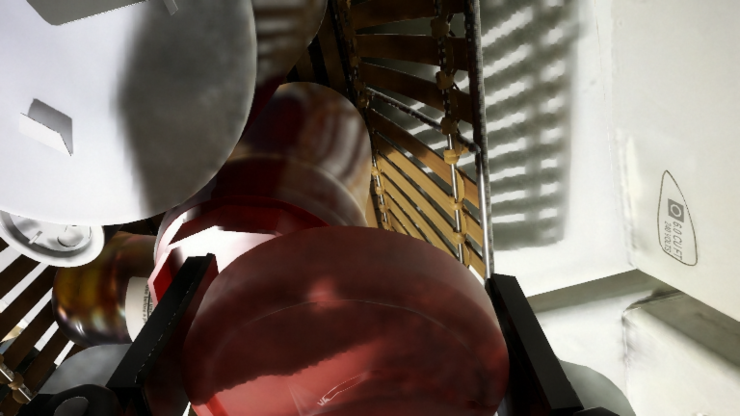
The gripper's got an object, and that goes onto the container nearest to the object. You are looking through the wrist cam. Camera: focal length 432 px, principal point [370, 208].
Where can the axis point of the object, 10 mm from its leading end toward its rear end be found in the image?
[346, 383]
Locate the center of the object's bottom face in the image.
[348, 344]
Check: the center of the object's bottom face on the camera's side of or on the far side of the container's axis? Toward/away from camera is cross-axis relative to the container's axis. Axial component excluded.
camera's side
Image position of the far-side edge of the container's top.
[243, 370]
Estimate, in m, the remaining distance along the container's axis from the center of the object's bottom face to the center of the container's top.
0.025 m
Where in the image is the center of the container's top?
[251, 308]
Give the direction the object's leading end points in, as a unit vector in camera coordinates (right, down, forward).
[-0.01, -0.54, 0.84]
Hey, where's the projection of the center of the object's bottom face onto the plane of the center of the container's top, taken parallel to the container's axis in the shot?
[353, 269]
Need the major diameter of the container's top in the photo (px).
204 px
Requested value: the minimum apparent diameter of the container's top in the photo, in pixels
141 px
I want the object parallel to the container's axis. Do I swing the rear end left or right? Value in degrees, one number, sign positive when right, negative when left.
-1.5
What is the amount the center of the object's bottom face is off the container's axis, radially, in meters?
0.033 m
